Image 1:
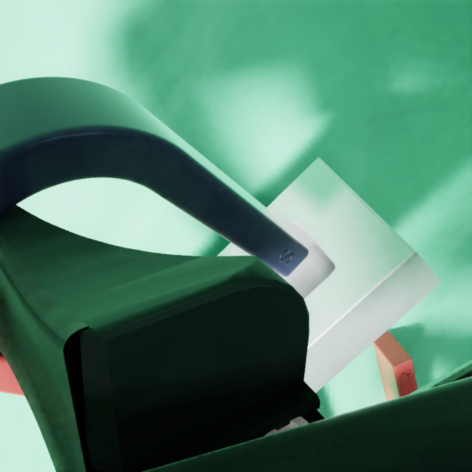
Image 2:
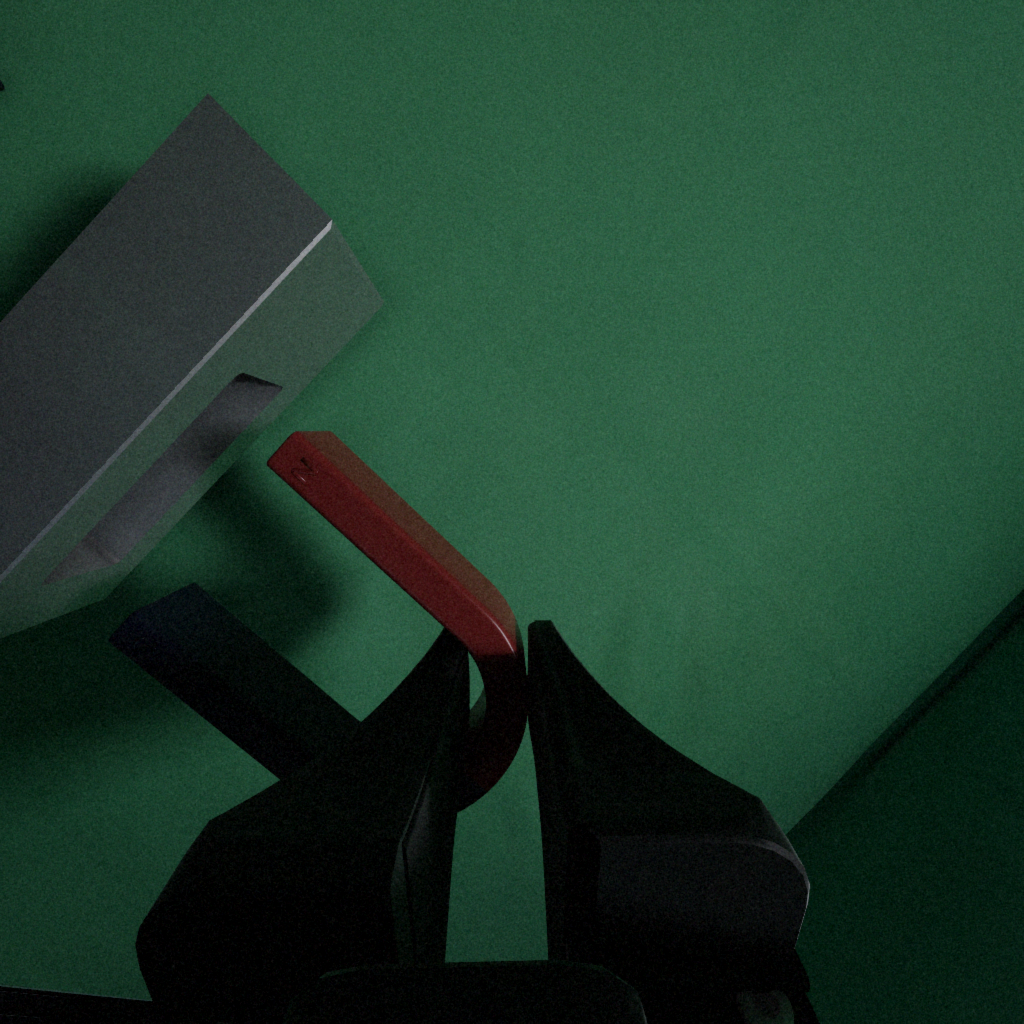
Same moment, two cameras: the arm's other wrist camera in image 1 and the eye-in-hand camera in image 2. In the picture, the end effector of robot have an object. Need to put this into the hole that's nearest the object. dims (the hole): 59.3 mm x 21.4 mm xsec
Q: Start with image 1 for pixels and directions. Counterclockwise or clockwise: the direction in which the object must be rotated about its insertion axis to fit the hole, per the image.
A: clockwise
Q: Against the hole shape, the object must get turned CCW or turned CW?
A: CW
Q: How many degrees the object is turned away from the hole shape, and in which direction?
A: 4° counterclockwise
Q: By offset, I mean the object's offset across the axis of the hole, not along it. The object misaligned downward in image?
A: Yes
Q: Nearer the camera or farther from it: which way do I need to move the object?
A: Farther from it.
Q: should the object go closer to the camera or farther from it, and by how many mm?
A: farther from the camera, 3 mm
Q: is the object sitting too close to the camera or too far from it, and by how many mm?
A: too close to the camera, 3 mm
